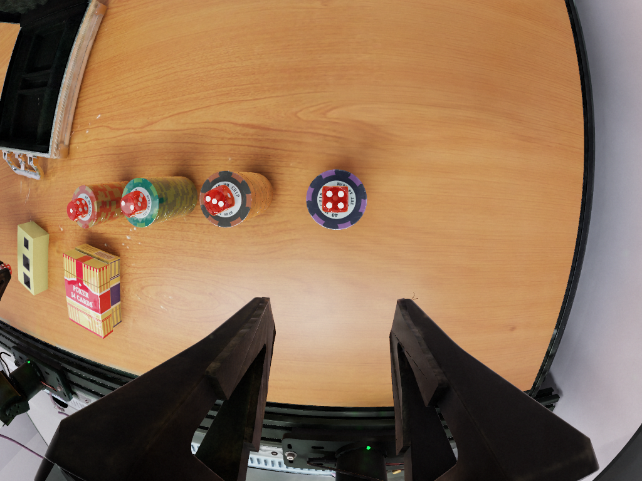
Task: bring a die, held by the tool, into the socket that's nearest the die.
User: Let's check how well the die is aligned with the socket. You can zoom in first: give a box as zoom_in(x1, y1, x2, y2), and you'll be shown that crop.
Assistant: zoom_in(0, 230, 100, 330)
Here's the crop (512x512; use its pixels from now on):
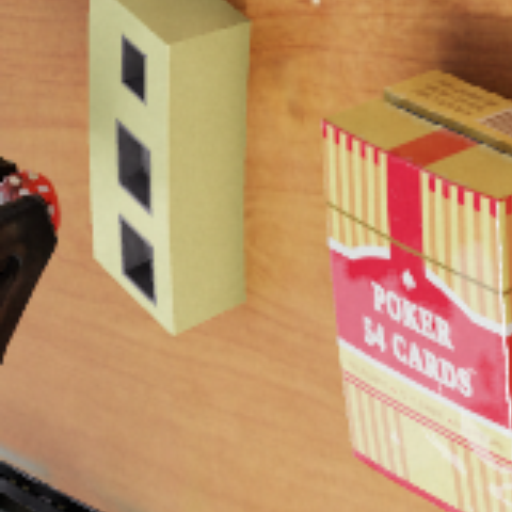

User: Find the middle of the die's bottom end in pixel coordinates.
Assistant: (48, 205)

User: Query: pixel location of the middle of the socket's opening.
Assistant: (133, 167)

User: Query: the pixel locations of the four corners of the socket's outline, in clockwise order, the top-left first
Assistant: (118, 124), (148, 152), (150, 211), (119, 182)

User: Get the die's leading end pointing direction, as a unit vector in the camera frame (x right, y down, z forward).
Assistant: [0.02, -0.11, 0.99]

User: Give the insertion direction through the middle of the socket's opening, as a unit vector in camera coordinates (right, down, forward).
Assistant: [0.06, -0.21, 0.98]

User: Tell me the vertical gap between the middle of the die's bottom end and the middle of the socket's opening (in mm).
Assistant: 32.8 mm

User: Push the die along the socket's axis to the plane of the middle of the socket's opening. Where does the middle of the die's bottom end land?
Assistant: (133, 173)

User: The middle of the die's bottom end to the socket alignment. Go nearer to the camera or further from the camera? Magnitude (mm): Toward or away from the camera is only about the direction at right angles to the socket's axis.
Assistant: Unclear from this view: somewhere between 9.0 mm nearer and 1.0 mm further. I'd look again from closer, or from another side.

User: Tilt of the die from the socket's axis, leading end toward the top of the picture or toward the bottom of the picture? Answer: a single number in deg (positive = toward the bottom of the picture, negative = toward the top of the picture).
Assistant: 6

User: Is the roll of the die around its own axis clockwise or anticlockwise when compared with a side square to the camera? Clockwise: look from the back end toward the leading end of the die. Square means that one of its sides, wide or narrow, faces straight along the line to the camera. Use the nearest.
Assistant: clockwise

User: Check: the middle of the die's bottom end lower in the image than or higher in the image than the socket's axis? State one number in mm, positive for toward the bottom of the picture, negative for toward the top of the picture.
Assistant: 1.3

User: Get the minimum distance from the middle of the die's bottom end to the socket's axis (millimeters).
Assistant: 1.9 mm
